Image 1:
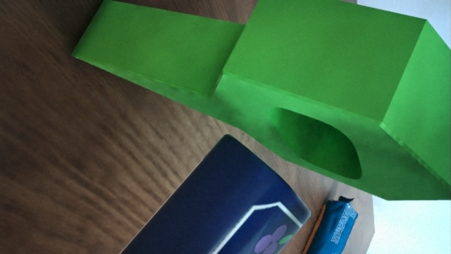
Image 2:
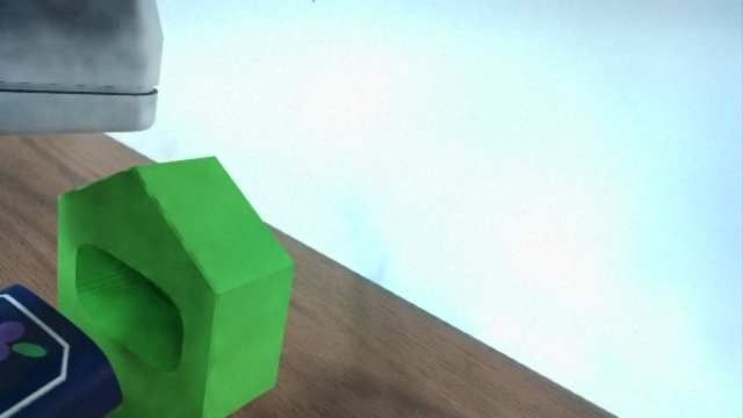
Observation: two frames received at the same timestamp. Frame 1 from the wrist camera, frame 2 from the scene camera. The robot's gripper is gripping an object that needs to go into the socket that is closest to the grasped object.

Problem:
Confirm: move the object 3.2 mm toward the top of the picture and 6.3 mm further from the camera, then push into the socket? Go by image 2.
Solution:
Not yet. That move goes the wrong way. Tilt the object's tail end 13 deg toward the top of the picture and 10 deg nearer to the camera, pivoting on its leading end. Move the object 3.2 mm toward the top of the picture and 6.3 mm nearer to the camera. Then slide it straight in.
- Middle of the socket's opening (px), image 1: (317,147)
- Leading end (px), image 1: (272,176)
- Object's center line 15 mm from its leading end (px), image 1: (232,222)
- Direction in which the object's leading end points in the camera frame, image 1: [0.66, -0.75, 0.07]
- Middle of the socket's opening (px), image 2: (124,305)
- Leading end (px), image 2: (67,340)
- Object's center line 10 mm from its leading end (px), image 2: (22,368)
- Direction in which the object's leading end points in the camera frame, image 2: [0.59, -0.43, 0.69]
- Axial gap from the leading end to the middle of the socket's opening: 11.8 mm
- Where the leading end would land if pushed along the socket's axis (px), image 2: (116,322)
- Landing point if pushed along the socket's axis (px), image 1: (292,134)
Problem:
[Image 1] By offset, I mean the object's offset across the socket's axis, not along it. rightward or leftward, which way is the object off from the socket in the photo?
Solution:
leftward
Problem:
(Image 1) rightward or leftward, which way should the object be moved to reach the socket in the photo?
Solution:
rightward
